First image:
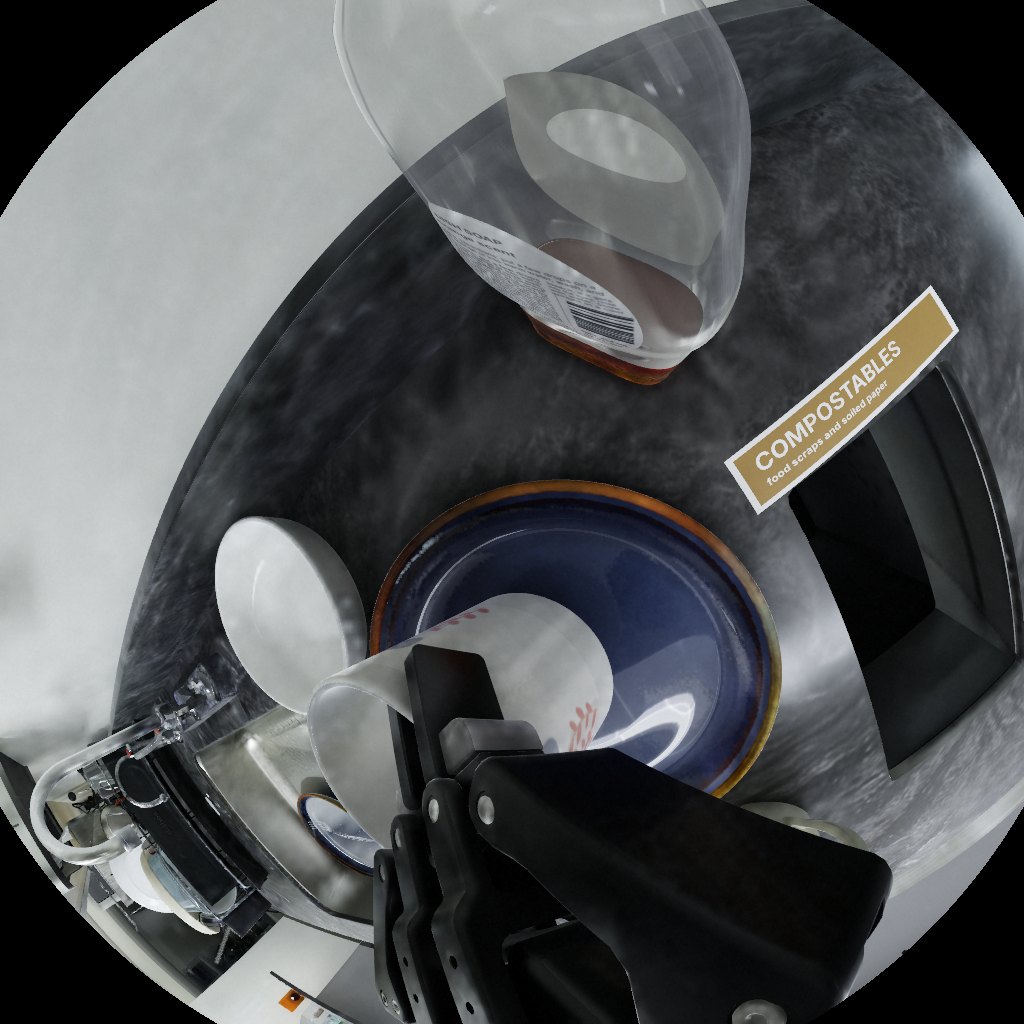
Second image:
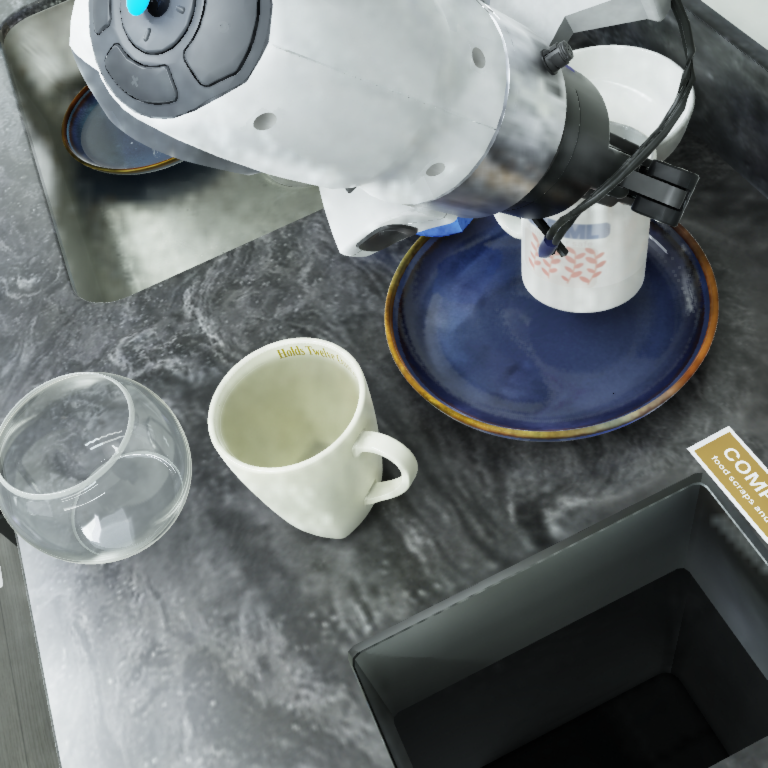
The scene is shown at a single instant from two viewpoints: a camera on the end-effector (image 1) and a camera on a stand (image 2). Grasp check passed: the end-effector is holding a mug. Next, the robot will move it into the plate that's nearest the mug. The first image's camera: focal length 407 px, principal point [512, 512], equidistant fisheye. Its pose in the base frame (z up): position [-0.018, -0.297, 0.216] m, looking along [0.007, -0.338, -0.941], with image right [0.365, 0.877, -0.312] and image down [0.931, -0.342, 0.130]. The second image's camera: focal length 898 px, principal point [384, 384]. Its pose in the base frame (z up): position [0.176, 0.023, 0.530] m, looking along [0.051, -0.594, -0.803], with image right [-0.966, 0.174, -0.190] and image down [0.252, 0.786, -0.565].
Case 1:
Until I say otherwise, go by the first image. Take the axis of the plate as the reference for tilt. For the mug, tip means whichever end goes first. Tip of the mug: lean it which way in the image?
Left
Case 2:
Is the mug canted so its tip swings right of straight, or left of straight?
Right
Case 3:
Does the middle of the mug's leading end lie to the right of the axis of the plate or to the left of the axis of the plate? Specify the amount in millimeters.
Left, 19.0 mm
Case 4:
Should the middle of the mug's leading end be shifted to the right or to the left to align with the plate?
Right
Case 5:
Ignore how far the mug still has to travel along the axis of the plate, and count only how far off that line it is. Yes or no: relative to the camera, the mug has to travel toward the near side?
No
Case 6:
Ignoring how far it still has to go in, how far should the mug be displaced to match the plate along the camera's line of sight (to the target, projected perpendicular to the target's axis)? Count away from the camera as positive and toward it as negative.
+18.7 mm
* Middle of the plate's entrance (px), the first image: [558, 704]
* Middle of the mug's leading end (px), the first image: [530, 673]
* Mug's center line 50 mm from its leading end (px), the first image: [470, 727]
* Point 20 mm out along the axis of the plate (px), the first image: [548, 726]
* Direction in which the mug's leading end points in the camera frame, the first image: [0.48, -0.09, 0.87]
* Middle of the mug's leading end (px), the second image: [582, 275]
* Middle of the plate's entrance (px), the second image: [545, 298]
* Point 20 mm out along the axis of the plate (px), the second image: [544, 279]
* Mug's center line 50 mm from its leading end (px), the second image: [585, 214]
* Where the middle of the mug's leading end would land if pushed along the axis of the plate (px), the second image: [582, 286]
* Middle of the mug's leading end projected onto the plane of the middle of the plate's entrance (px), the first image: [536, 662]
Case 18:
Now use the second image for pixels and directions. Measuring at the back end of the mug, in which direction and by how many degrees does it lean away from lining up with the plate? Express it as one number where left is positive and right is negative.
-3°
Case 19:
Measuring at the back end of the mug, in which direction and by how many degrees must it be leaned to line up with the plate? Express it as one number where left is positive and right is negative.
+3°
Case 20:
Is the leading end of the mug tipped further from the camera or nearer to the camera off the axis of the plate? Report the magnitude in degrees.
Nearer, 10°
